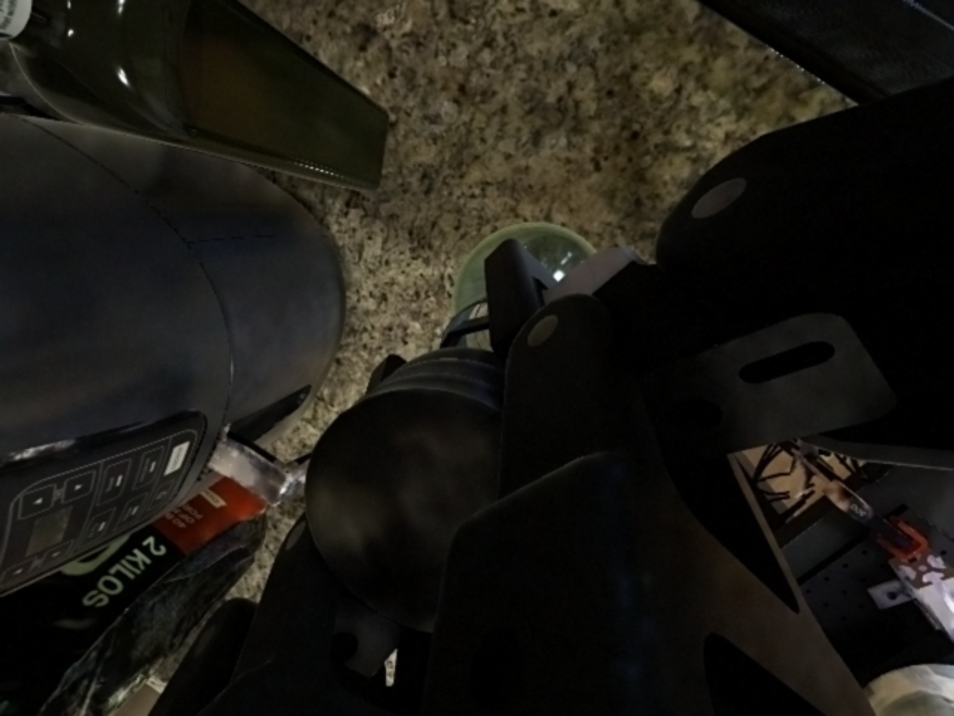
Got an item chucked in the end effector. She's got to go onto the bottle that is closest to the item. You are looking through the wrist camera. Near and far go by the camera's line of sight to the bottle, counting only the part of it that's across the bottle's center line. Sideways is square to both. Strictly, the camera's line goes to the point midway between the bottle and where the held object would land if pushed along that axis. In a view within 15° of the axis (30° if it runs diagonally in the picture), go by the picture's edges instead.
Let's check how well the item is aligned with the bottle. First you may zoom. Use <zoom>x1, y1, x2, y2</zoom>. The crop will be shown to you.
<zoom>300, 230, 670, 600</zoom>
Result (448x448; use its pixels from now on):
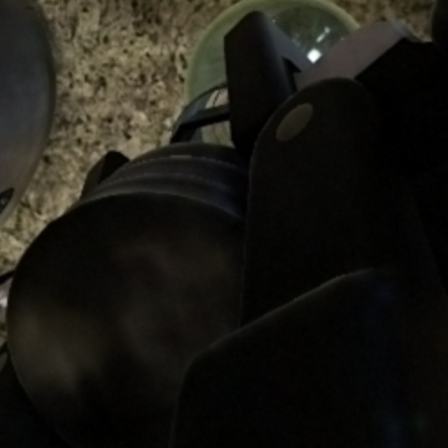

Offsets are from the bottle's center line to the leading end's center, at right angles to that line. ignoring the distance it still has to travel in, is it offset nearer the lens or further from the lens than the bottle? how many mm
nearer the lens, 2.2 mm

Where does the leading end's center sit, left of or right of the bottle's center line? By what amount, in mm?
right, 3.8 mm

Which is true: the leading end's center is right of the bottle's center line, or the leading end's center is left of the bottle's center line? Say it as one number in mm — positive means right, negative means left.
3.8

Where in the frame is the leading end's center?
(204, 261)

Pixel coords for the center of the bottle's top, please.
(221, 179)

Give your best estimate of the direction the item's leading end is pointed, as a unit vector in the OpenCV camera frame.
[0.20, -0.27, 0.94]

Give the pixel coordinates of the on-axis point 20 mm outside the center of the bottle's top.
(194, 220)

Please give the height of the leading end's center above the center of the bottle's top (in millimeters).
32.5 mm

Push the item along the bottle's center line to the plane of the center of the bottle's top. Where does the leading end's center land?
(246, 180)
